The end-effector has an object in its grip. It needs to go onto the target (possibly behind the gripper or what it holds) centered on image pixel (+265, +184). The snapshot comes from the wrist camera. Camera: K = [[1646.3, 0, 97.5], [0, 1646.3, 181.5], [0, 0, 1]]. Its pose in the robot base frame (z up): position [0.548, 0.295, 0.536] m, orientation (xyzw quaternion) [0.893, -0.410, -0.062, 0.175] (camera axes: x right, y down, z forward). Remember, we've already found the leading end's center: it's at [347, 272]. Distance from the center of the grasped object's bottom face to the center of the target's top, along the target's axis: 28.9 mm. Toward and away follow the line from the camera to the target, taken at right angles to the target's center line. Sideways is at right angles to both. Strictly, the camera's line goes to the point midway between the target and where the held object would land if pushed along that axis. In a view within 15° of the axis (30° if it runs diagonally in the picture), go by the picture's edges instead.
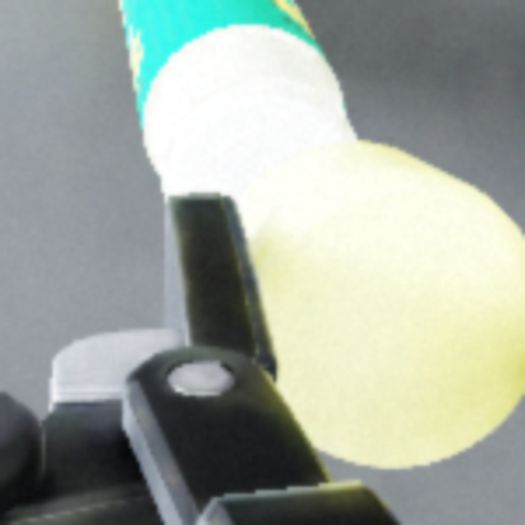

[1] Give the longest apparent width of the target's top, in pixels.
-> 189 px
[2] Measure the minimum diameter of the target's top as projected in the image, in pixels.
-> 172 px
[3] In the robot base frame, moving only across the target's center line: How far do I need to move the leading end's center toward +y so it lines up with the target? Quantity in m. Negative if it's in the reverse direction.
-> 0.004
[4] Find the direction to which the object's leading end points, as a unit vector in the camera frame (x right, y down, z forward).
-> [-0.02, -0.11, 0.99]
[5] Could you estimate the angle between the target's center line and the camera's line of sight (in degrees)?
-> 22.8 degrees
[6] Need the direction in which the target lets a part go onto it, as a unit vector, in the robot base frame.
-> [0.00, 0.00, -1.00]
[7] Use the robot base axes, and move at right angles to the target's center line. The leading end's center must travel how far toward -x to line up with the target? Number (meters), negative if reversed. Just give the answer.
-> 0.004
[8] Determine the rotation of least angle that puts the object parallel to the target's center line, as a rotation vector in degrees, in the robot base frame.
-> [10, -11, 0]
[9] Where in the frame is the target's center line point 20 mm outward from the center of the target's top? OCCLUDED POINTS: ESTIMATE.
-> [286, 244]
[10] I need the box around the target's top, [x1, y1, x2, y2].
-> [171, 95, 359, 270]
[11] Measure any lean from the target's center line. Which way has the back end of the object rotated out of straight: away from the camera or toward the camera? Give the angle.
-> Toward the camera, 14.0°
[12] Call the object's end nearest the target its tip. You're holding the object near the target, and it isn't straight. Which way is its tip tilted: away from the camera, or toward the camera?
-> away
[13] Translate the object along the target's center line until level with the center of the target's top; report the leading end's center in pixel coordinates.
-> [310, 182]
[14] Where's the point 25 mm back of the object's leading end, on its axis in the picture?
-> [389, 314]
